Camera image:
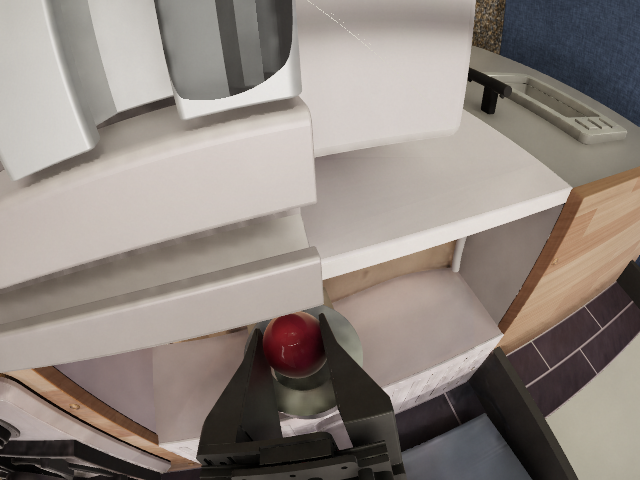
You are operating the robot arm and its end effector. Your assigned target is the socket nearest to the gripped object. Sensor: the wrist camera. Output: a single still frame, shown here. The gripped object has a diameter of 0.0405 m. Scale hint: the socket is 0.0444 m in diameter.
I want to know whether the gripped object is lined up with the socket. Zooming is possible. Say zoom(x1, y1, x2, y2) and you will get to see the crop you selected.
zoom(230, 270, 380, 420)
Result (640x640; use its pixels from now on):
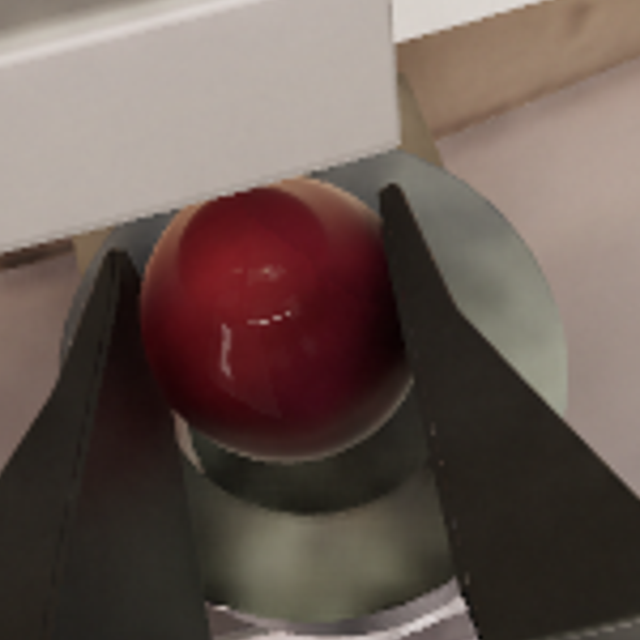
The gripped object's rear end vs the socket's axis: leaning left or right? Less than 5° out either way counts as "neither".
neither
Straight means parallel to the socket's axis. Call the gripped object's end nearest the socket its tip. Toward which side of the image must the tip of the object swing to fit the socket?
Left
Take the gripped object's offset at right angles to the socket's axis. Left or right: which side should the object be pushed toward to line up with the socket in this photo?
right
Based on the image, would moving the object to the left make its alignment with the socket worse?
Yes
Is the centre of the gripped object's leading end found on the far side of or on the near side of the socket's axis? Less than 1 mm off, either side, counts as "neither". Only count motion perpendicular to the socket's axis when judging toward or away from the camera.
far side
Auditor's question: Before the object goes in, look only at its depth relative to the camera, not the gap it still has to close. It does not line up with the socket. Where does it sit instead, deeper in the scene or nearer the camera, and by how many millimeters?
Deeper in the scene, 5.7 mm
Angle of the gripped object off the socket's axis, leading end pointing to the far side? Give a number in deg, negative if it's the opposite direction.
0.2
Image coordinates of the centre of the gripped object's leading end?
[289, 332]
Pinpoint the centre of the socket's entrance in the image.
[309, 367]
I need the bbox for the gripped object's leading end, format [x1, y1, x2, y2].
[156, 207, 424, 464]
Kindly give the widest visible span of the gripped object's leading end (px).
270 px
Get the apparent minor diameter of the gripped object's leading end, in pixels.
253 px
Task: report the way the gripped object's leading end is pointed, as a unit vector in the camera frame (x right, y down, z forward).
[0.06, 0.55, 0.83]
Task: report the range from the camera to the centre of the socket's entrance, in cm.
20.8 cm
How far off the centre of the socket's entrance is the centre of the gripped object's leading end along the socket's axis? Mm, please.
Unclear from nearly end-on: roughly 0 to 14 mm. A look from the side would help.
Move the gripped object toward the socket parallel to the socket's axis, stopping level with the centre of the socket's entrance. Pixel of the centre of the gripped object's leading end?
[290, 334]
